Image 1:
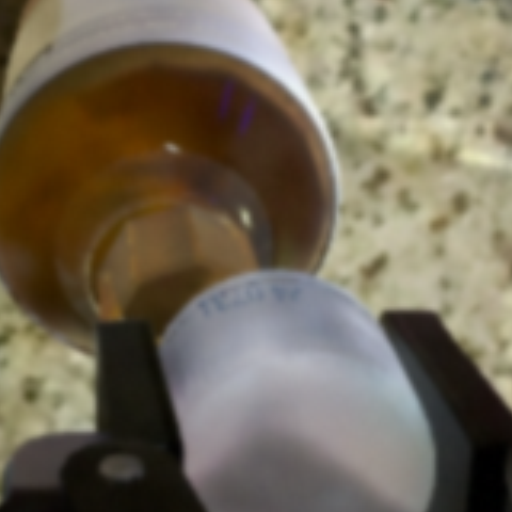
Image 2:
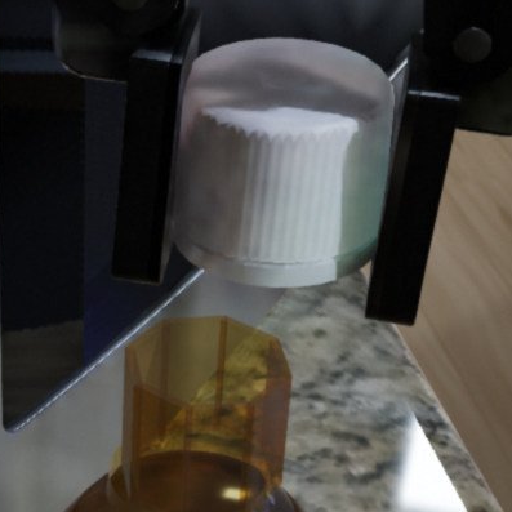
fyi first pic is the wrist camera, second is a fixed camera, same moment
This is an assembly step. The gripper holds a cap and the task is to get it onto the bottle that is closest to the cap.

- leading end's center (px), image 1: (271, 382)
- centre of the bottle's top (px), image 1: (191, 339)
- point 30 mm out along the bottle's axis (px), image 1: (209, 444)
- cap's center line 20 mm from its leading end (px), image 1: (292, 461)
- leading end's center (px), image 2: (275, 232)
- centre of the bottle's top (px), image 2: (207, 360)
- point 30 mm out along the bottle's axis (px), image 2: (217, 189)
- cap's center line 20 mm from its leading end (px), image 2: (282, 109)
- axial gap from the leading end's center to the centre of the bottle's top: 21.4 mm
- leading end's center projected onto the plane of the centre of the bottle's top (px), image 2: (265, 352)
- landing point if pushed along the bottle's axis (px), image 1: (251, 313)

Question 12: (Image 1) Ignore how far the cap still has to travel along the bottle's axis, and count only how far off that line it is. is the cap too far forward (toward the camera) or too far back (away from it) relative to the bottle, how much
too far forward, 1.9 mm

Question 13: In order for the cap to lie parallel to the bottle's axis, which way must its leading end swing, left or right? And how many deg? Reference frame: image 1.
left, 1°

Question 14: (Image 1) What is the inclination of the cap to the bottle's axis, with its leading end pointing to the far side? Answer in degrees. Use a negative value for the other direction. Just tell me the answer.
1

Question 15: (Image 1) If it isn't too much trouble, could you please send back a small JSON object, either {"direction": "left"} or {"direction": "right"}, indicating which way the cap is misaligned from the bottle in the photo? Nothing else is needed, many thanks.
{"direction": "right"}

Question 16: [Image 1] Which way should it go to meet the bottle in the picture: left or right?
Left

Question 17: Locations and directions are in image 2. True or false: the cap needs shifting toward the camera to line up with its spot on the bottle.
True

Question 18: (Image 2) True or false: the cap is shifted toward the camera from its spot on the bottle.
False
